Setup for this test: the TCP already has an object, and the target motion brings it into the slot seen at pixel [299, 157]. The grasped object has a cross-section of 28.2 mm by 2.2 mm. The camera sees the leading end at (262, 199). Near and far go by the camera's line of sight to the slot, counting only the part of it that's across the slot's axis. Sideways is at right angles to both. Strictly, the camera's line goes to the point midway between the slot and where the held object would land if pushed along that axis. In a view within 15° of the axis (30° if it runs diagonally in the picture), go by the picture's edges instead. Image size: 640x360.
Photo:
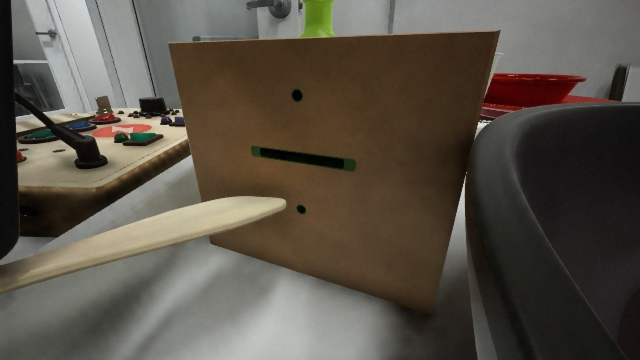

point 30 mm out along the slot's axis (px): (235, 200)
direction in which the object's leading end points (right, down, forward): [0.50, -0.14, 0.86]
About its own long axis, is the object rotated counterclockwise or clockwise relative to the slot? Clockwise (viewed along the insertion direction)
counterclockwise
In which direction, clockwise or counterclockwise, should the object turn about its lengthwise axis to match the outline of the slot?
clockwise
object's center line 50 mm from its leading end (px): (57, 261)
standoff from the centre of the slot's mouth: 6.1 mm
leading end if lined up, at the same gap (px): (289, 164)
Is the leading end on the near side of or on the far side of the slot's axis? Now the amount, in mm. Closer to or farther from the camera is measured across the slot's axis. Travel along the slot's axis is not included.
far side, 17.2 mm
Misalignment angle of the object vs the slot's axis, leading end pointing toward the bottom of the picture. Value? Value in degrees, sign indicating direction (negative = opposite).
14.5
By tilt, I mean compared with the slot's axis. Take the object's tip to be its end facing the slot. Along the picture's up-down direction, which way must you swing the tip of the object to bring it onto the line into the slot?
Upward
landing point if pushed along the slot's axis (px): (273, 191)
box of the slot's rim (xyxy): [259, 147, 344, 169]
